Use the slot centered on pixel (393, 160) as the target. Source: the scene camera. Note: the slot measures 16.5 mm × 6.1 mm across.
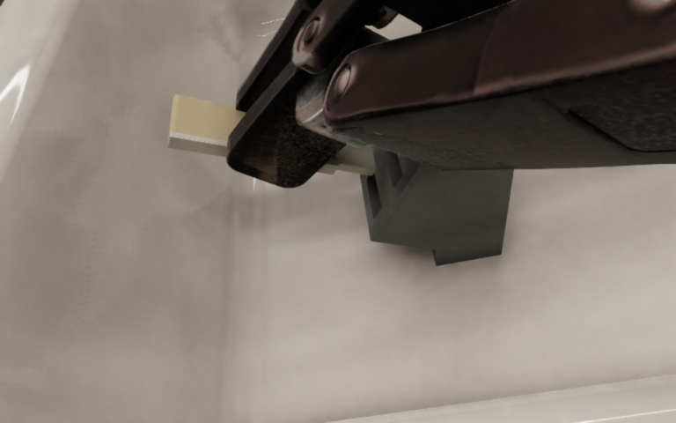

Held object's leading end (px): (371, 156)
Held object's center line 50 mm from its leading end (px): (193, 124)
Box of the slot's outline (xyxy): [384, 136, 402, 187]
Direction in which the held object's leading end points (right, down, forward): [0.93, 0.13, 0.35]
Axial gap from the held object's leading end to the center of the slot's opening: 4.5 mm
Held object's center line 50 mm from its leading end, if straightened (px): (193, 122)
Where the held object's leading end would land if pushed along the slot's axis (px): (385, 159)
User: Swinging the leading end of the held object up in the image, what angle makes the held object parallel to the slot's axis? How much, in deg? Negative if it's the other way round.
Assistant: -1
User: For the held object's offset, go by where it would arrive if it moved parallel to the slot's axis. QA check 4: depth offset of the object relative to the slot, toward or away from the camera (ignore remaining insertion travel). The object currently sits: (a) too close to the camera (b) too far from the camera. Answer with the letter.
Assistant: b
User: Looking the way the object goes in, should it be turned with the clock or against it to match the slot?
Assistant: Against it
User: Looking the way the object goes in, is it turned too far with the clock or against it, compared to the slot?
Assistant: With it
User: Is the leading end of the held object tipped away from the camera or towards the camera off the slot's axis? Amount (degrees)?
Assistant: Away, 2 degrees
